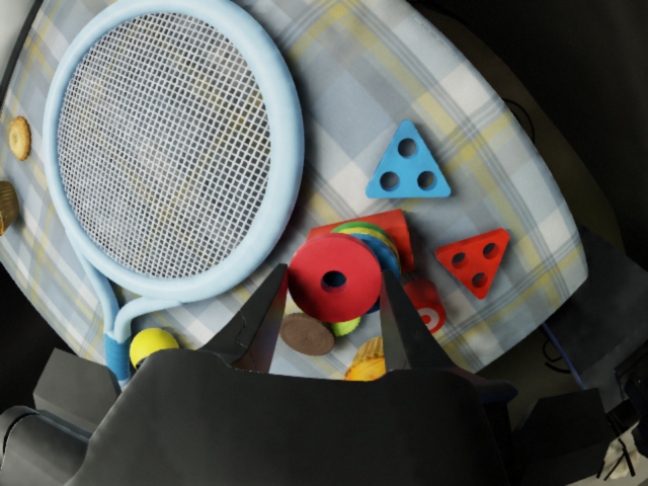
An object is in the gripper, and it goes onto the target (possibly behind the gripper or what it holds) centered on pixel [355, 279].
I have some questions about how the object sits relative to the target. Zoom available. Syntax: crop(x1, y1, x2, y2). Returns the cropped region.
crop(240, 160, 480, 400)
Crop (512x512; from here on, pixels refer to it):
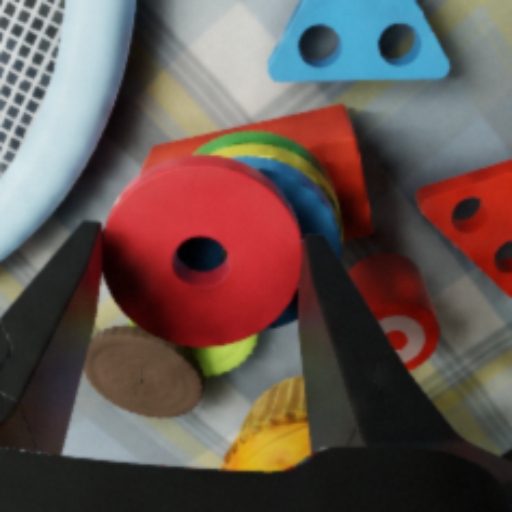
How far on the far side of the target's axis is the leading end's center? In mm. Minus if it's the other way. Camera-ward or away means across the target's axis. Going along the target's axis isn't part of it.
-3.1
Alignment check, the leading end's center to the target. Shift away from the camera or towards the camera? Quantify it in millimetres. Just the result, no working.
Away, 3.1 mm
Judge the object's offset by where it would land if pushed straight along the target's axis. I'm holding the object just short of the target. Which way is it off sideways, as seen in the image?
Left.
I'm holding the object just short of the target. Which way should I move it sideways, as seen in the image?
Right.
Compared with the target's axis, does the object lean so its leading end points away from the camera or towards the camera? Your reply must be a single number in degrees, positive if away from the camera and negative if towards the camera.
+5
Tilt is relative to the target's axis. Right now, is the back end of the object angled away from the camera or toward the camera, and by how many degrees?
Toward the camera, 5 degrees
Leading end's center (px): (202, 247)
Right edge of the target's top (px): (341, 267)
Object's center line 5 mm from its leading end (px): (201, 256)
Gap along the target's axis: 4.0 mm
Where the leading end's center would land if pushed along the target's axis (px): (204, 238)
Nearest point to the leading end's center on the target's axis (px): (246, 264)
